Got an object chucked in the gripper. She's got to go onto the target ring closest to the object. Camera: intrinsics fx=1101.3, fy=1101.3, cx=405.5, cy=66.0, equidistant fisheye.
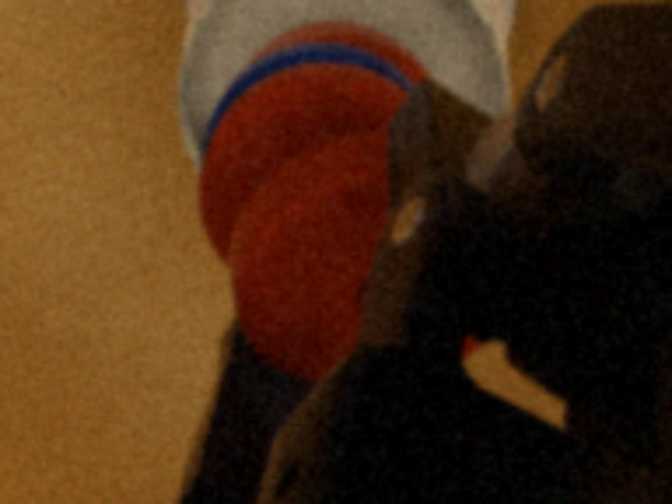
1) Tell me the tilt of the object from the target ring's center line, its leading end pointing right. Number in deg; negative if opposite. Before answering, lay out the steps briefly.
Leading end at [370, 246]
10 mm back along its center line: [386, 294]
If it were straight, that would be at [370, 278]
The difference has a component of 16.9 px right
At about 8.09 px/mm, that's 16.9 / 8.09 = 2.1 mm
Its tail end leans asin(2.1 / 10) = 12° that way, so its leading end points left
Final answer: -12
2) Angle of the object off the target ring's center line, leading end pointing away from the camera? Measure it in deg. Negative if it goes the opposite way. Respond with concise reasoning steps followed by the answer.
Leading end at [370, 246]
10 mm back along its center line: [386, 294]
If it were straight, that would be at [370, 278]
The difference has a component of 17.4 px away from the camera
At about 7.24 px/mm, that's 17.4 / 7.24 = 2.4 mm
Its tail end leans asin(2.4 / 10) = 14° that way, so its leading end points toward the camera
Final answer: -14
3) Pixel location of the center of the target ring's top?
[325, 202]
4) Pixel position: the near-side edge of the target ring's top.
[330, 77]
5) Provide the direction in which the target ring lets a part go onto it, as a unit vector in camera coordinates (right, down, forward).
[-0.03, -0.25, 0.97]
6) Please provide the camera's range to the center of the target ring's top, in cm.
16.0 cm
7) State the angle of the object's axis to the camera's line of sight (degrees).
40°
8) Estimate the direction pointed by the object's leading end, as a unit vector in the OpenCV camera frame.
[-0.23, -0.48, 0.85]
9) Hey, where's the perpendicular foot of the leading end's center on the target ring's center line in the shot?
[321, 244]
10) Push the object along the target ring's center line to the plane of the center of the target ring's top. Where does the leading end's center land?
[369, 203]
